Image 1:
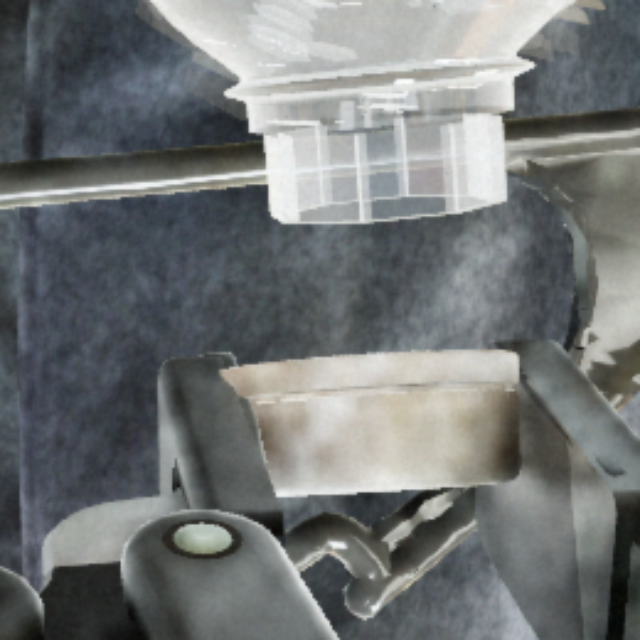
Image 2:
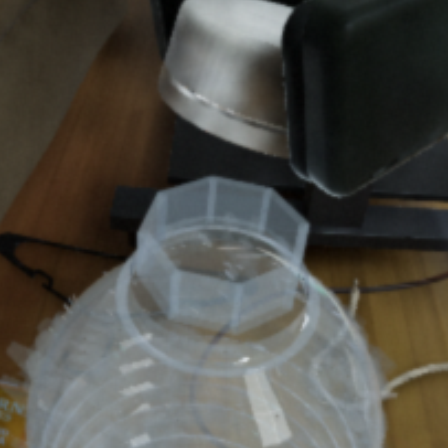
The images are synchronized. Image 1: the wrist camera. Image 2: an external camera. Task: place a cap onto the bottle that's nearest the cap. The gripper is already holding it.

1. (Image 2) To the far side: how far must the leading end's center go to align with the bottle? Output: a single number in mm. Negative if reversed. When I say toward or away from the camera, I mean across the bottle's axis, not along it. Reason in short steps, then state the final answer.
Image 2: leading end at (263, 110), bottle at (225, 228)
Image 1: leading end at (364, 363), bottle at (386, 208)
Let g be the gap along the axis, d the offset away from image 2's camera, and s the offset to the right in image 2
s ≈ 3.0 mm
In image 2 it looks 15.8 mm out along the axis: 0.75 g + 0.66 d - 0.02 s = 15.8
In image 1 it looks 14.5 mm out along the axis: 0.99 g + 0.08 d + 0.07 s = 14.5
Solving: g = 13.8 mm, d = 8.4 mm
=> -8.4
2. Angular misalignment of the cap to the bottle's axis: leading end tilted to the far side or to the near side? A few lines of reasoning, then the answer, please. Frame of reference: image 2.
If it were straight, the cap would be seen about 60° from end-on
It's seen about 71° from end-on
Its rear end leans 71 - 60 = 11° to the far side, so its leading end points to the near side
=> near side
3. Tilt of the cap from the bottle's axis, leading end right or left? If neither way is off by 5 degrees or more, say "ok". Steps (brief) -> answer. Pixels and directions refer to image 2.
Leading end at (263, 110)
10 mm back along its center line: (286, 39)
If it were straight, that would be at (273, 41)
The difference has a component of 12.7 px right
At about 8.03 px/mm, that's 12.7 / 8.03 = 1.6 mm
Its rear end leans asin(1.6 / 10) = 9° that way, so its leading end points left
=> left
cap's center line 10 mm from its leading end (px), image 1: (371, 469)
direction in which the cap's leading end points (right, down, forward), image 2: [-0.28, 0.89, 0.36]
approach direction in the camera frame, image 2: [-0.11, 0.84, 0.54]
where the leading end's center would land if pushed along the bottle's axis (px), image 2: (252, 192)
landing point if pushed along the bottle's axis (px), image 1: (353, 220)
